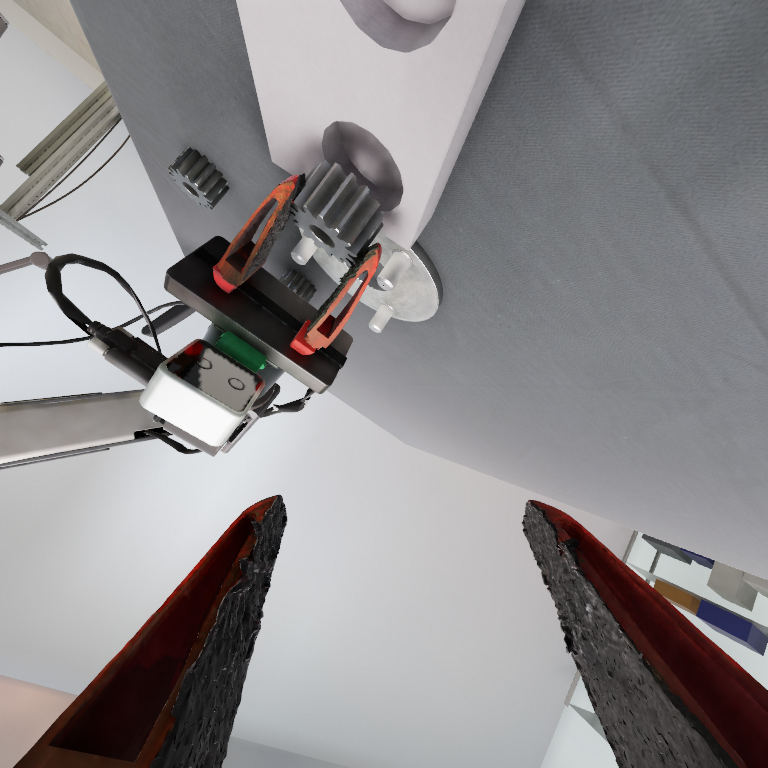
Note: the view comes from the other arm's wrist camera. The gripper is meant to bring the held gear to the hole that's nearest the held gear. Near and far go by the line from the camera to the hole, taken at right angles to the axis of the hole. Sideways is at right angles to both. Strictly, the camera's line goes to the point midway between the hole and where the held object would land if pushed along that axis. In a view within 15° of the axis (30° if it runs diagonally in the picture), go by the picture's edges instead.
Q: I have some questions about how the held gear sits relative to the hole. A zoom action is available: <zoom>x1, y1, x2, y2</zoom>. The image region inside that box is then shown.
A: <zoom>250, 60, 450, 260</zoom>
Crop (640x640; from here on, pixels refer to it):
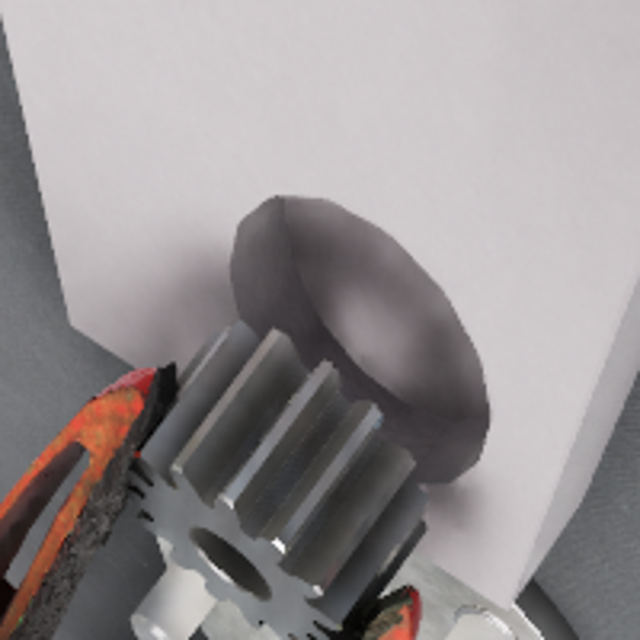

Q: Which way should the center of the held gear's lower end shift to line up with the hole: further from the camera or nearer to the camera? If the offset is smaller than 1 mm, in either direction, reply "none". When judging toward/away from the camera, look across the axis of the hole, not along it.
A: nearer

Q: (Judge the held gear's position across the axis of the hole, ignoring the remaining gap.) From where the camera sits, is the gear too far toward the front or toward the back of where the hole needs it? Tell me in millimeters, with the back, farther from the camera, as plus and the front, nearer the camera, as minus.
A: +10.0 mm

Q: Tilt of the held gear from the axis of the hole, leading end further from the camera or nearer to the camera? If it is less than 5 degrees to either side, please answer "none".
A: nearer

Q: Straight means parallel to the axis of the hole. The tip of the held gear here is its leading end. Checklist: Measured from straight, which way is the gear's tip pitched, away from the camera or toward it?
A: The tip is pitched 8° toward the camera.

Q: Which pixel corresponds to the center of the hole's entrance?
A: (359, 356)

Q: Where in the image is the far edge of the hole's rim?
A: (307, 425)

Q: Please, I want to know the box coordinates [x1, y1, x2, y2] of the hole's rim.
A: [230, 196, 488, 485]

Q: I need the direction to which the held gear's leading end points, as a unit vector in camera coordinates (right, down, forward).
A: [0.56, -0.82, 0.08]

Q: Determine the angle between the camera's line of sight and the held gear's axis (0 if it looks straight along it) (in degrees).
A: 66 degrees

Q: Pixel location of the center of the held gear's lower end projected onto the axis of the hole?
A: (329, 394)

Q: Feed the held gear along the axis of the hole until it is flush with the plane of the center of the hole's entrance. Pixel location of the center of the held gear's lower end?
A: (349, 402)
